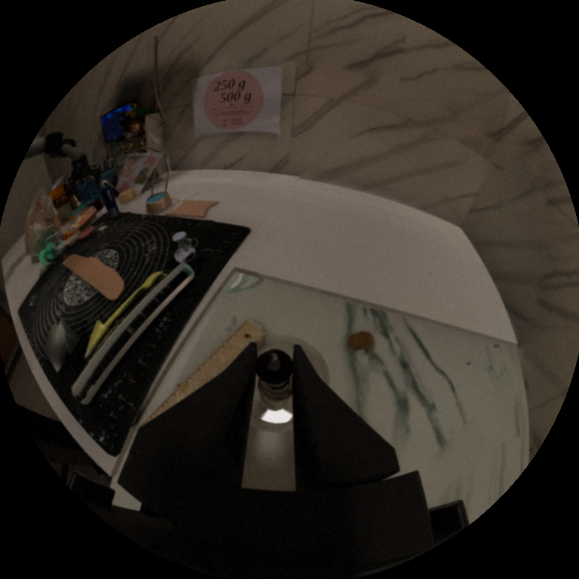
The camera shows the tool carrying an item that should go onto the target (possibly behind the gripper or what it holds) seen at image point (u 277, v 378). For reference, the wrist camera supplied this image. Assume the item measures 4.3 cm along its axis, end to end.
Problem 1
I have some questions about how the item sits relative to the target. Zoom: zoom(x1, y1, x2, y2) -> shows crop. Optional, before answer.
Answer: zoom(230, 290, 330, 390)
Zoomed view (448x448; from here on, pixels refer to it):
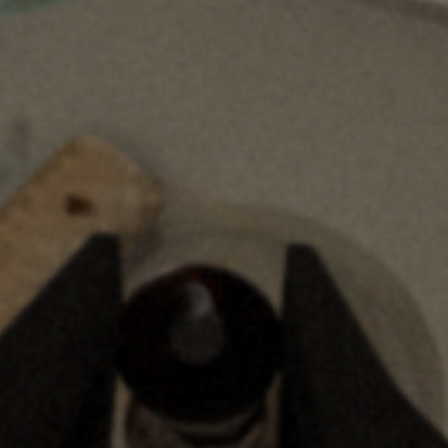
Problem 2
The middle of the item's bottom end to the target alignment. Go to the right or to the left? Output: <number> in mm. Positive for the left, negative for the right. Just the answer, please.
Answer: -1.9
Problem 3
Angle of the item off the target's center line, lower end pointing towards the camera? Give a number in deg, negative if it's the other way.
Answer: -11
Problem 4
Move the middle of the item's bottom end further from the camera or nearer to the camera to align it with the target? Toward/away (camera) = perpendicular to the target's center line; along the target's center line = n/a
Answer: nearer
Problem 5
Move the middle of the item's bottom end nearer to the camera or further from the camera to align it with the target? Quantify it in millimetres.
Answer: 4.0 mm nearer
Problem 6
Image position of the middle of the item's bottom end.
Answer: (200, 357)
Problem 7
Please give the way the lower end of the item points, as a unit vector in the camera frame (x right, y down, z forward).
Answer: [-0.05, 0.50, 0.87]
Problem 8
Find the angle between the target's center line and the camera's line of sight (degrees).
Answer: 16
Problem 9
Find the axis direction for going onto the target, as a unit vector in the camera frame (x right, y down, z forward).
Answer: [-0.07, 0.65, 0.75]
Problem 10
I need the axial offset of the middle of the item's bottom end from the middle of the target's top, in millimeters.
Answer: 4.1
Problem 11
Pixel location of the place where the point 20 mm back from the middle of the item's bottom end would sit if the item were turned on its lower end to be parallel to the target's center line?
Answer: (202, 303)
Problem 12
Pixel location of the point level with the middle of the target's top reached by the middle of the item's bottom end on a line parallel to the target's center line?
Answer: (199, 366)
